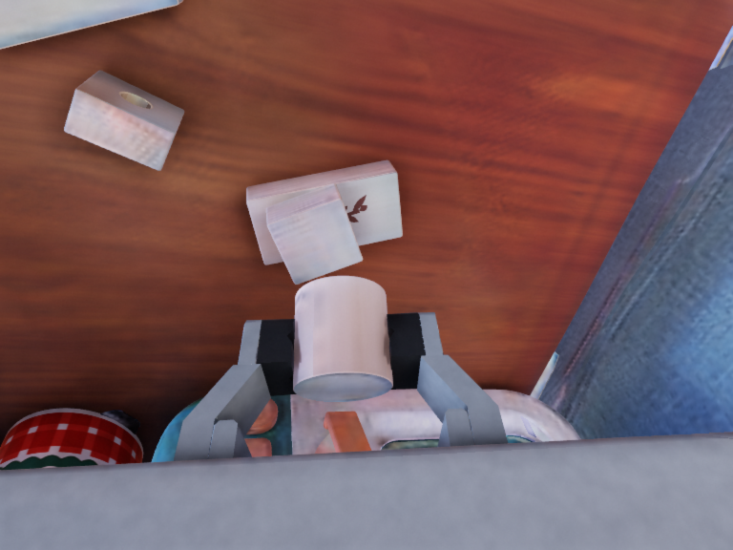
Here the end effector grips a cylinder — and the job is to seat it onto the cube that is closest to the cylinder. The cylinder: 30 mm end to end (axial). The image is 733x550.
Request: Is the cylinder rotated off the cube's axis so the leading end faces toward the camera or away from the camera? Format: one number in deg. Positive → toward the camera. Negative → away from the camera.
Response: 25
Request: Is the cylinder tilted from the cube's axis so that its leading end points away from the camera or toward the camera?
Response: toward
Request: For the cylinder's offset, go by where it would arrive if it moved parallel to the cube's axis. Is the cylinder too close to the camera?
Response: Yes.
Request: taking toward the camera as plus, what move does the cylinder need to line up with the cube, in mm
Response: -1 mm
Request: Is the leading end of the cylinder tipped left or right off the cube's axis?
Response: right
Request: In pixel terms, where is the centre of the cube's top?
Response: (317, 244)
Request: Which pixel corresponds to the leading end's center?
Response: (340, 297)
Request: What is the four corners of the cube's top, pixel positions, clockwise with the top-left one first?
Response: (265, 225), (341, 197), (364, 261), (294, 286)
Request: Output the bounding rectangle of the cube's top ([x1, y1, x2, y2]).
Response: [265, 197, 364, 286]
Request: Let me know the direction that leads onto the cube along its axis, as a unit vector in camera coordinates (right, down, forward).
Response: [-0.20, -0.54, 0.81]
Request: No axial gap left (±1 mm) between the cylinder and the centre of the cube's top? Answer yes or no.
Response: no
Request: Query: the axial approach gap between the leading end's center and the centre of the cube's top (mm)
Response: 38 mm
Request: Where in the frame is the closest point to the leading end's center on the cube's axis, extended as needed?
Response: (331, 302)
